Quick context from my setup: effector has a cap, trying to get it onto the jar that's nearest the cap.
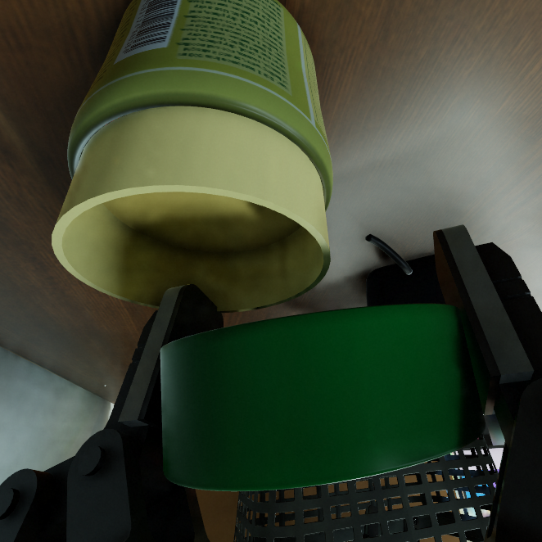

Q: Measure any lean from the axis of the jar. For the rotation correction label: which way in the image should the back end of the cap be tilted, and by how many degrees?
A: Left, 4.7°
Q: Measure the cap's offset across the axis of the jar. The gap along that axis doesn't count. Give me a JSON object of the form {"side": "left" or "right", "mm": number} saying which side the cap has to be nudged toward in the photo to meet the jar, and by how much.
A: {"side": "left", "mm": 26}
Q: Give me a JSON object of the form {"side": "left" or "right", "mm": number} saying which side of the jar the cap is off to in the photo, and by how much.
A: {"side": "right", "mm": 26}
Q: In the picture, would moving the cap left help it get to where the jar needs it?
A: Yes
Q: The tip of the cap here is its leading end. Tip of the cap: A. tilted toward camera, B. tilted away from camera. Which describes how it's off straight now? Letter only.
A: A
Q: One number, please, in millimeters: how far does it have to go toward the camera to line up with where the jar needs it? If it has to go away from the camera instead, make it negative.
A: +5 mm
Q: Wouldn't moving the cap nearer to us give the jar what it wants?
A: Yes
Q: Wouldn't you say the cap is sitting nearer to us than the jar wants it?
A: No
